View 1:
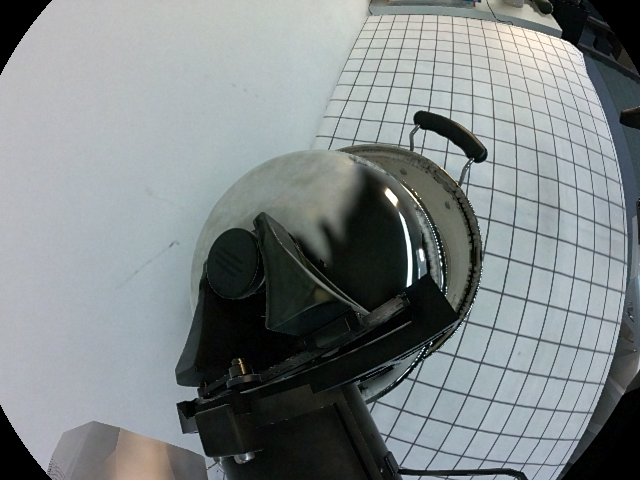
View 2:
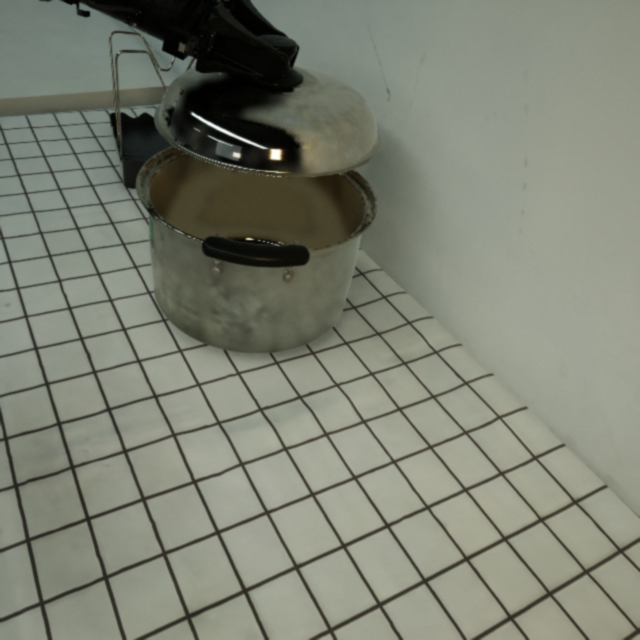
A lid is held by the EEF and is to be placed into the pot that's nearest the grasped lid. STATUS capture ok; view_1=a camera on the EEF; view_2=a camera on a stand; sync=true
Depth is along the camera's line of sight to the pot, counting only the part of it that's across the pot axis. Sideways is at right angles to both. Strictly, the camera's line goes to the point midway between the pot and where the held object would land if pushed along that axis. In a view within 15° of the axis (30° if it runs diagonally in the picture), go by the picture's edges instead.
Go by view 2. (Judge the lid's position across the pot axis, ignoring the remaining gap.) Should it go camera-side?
Yes.

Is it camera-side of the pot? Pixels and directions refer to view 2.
No.

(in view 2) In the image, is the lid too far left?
No

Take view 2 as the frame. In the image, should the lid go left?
Yes
